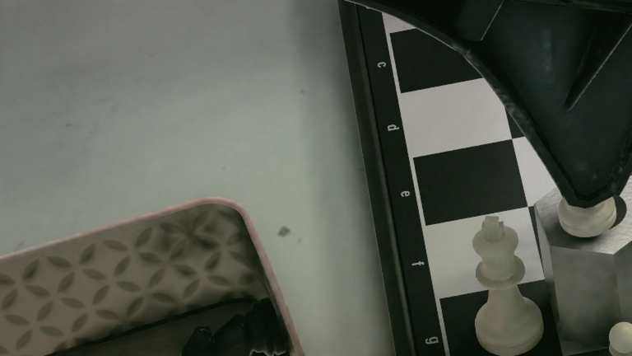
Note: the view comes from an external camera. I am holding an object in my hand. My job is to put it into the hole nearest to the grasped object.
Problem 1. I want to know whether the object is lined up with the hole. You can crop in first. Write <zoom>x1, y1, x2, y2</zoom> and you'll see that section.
<zoom>502, 140, 632, 270</zoom>
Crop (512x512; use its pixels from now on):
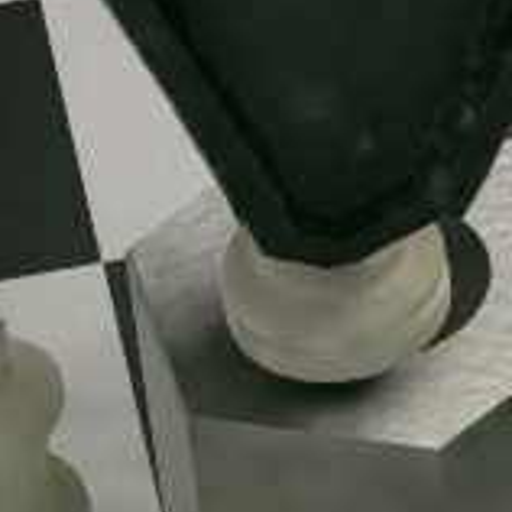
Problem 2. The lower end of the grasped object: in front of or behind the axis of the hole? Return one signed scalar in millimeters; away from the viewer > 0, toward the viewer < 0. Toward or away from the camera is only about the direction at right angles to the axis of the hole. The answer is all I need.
-5.2
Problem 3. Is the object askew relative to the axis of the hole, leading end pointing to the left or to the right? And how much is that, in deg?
Right, 1°
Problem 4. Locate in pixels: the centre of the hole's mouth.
[372, 278]
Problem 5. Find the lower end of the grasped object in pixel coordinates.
[339, 306]
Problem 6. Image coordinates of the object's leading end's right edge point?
[452, 290]
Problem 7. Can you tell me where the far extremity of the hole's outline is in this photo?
[362, 197]
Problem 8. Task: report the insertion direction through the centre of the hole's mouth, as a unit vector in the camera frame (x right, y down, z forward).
[0.17, 0.72, 0.67]
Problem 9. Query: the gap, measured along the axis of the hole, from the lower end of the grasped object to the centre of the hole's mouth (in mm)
2.7 mm
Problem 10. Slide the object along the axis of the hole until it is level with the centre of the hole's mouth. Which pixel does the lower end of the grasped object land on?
[343, 333]
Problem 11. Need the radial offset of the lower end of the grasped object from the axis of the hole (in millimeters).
5.8 mm
